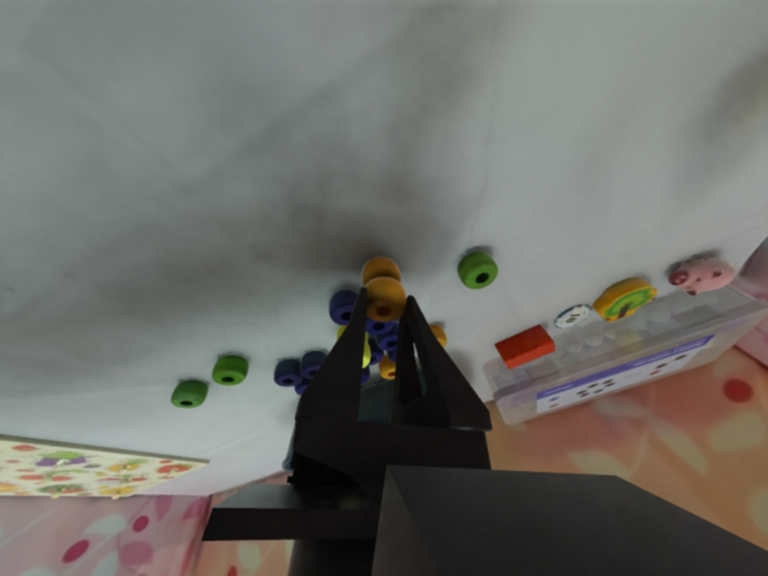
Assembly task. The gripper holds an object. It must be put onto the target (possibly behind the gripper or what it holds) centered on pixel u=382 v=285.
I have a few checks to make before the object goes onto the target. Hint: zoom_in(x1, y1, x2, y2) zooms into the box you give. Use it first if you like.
zoom_in(320, 250, 420, 350)
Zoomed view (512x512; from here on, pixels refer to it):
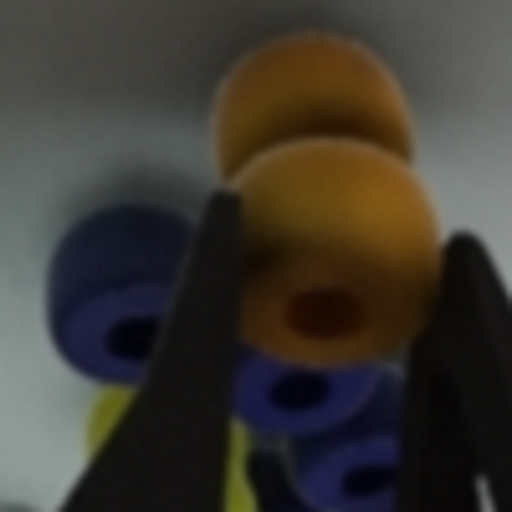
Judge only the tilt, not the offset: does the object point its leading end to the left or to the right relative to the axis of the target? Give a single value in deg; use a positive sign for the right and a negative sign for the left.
10.6
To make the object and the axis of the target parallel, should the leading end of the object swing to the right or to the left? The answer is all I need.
Left
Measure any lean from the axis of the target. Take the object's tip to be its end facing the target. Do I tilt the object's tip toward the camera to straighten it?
No.
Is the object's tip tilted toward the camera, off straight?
Yes.
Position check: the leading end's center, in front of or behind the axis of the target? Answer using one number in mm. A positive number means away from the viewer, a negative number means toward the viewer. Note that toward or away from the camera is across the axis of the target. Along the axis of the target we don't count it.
-4.5
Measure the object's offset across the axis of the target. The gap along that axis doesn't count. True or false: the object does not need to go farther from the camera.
False
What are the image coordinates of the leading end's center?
(327, 199)
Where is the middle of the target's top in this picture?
(322, 181)
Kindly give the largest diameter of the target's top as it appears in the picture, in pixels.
181 px
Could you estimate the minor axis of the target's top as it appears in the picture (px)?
131 px
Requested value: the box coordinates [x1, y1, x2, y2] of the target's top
[231, 110, 411, 246]
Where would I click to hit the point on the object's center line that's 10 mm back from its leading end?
(327, 259)
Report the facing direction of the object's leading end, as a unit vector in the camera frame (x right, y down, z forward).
[0.01, -0.75, 0.66]
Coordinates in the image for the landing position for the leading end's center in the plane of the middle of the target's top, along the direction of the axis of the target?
(317, 158)
